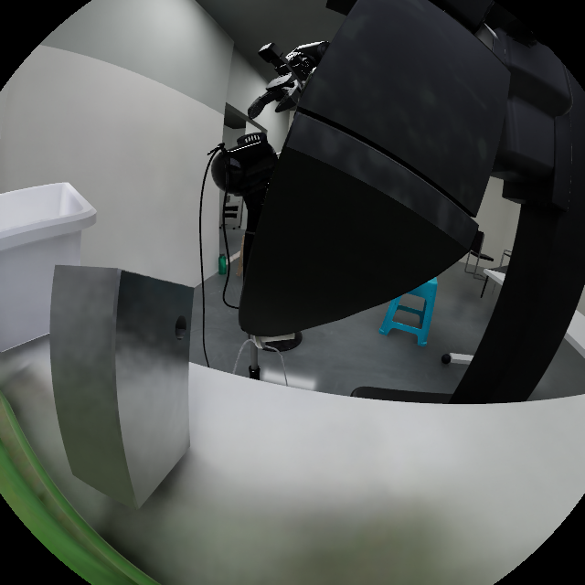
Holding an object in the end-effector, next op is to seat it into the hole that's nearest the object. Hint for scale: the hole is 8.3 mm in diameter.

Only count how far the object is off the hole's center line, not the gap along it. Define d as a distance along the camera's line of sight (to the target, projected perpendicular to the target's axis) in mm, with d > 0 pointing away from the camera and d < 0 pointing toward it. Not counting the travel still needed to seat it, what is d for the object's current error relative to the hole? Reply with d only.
-4
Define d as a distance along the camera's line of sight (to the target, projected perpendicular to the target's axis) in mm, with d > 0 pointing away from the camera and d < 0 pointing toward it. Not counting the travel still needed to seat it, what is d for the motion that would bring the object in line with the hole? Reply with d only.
4
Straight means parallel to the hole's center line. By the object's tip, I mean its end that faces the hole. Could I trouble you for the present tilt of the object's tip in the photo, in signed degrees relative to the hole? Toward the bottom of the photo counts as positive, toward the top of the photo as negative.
+12°
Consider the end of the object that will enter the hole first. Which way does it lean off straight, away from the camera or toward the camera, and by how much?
Away from the camera, 8°
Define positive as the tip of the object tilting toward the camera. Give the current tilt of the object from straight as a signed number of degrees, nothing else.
-8
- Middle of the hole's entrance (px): (180, 327)
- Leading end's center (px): (255, 336)
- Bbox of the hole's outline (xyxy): [175, 315, 186, 340]
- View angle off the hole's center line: 64°
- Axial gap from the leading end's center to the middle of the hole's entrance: 26 mm
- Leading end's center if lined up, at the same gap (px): (257, 337)
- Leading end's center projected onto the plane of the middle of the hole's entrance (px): (175, 325)
